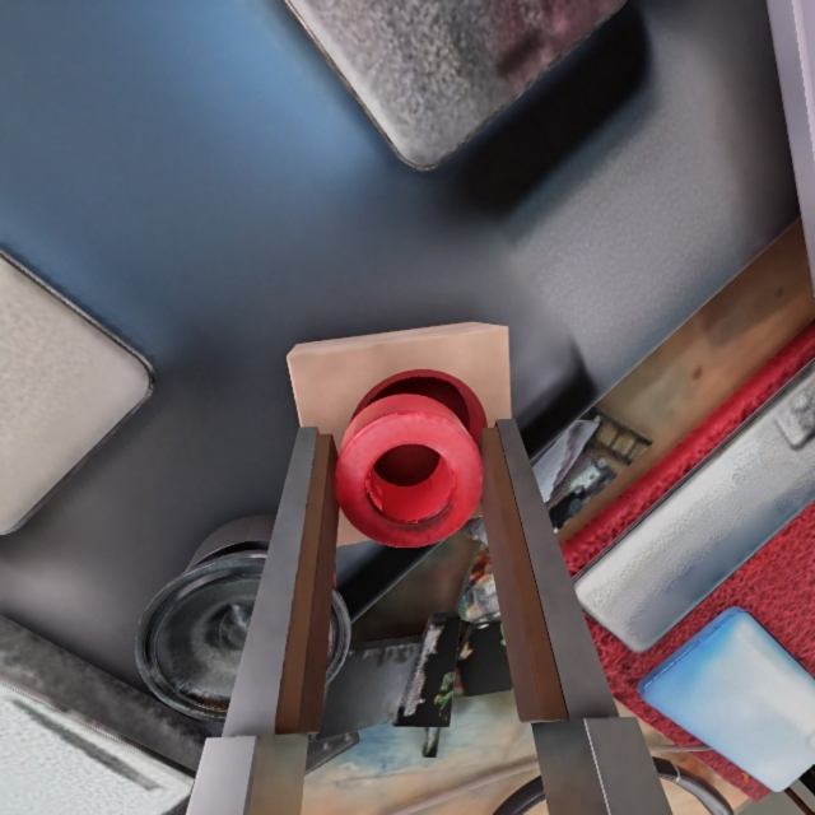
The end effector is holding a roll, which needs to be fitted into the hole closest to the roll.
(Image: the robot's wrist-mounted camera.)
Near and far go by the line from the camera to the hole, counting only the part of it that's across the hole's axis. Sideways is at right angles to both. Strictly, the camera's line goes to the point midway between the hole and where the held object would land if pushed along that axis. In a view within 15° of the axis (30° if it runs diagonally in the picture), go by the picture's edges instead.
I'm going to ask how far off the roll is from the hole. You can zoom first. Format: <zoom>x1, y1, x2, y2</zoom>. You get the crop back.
<zoom>230, 300, 560, 630</zoom>
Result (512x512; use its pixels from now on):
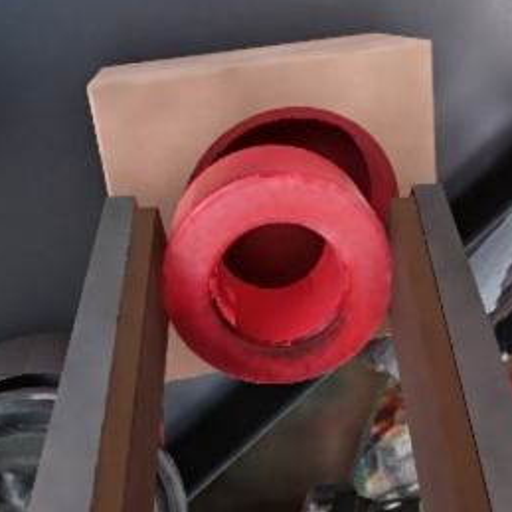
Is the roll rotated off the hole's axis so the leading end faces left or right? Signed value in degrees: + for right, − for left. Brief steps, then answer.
Leading end at [271, 239]
10 mm back along its center line: [276, 267]
If it were straight, that would be at [284, 266]
The difference has a component of 7.4 px left
At about 7.16 px/mm, that's 7.4 / 7.16 = 1.0 mm
Its back end leans asin(1.0 / 10) = 6° that way, so its leading end points right
Answer: 6
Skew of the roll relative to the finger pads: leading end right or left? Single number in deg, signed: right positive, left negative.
-3
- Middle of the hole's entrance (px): [293, 217]
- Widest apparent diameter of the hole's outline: 202 px
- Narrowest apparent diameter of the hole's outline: 185 px
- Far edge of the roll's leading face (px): [315, 317]
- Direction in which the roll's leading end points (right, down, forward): [-0.07, -0.27, 0.96]
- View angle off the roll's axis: 23 deg
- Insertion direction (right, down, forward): [-0.19, -0.26, 0.95]
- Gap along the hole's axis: 7.0 mm
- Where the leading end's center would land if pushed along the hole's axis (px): [264, 223]
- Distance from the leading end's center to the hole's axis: 5.1 mm
